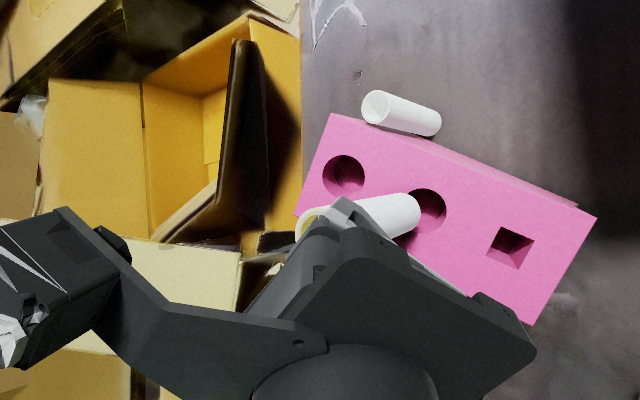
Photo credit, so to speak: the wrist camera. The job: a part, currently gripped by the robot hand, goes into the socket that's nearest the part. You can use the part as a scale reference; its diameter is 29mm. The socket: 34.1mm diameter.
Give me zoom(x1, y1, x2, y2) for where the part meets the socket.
zoom(330, 130, 500, 300)
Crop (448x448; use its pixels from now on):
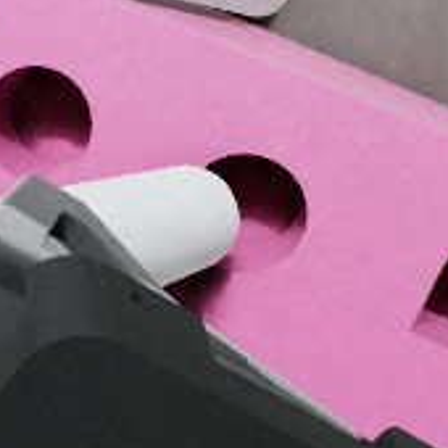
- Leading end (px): (187, 217)
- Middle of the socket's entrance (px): (243, 213)
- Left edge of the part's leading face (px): (138, 213)
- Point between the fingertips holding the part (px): (9, 247)
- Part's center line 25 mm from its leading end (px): (151, 228)
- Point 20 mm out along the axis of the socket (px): (241, 227)
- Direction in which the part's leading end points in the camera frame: [0.54, -0.08, 0.84]
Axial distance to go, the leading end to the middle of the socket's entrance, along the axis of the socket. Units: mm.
Unclear when looking along the axis: probably 0 to 16 mm. A look from the side would settle it.
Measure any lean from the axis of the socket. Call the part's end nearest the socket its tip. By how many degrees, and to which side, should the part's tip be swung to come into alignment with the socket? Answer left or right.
16 degrees, left
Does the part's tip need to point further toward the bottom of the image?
No
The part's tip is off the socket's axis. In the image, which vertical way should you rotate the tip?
Up
